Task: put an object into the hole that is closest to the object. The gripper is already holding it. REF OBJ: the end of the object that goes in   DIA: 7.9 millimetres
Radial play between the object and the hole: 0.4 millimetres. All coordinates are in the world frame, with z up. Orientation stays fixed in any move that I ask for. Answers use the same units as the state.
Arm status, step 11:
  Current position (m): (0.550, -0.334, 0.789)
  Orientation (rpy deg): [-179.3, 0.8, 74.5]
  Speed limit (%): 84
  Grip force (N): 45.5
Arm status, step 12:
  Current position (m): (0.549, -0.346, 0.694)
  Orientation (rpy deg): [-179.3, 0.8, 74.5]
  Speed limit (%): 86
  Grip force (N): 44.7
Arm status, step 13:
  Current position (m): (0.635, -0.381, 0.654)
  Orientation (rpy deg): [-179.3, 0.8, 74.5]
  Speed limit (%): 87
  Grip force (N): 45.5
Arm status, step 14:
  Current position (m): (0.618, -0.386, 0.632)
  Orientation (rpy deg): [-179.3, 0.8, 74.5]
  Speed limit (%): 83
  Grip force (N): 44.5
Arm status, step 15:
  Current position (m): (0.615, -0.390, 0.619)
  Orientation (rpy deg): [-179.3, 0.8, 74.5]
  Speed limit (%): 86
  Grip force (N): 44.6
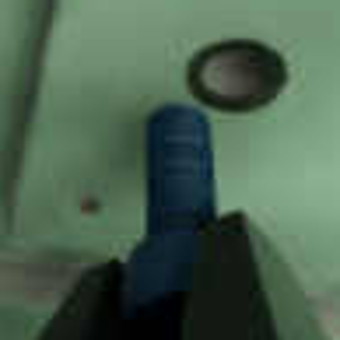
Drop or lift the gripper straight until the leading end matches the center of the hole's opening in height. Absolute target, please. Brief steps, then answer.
Now at (0.615, -0.390, 0.619)
Move by (0.000, 0.000, -0.008)
x: 0.615 + 0.000 = 0.615
y: -0.390 + 0.000 = -0.390
z: 0.619 - 0.008 = 0.611
Answer: (0.615, -0.390, 0.611)
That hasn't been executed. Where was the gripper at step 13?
(0.635, -0.381, 0.654)
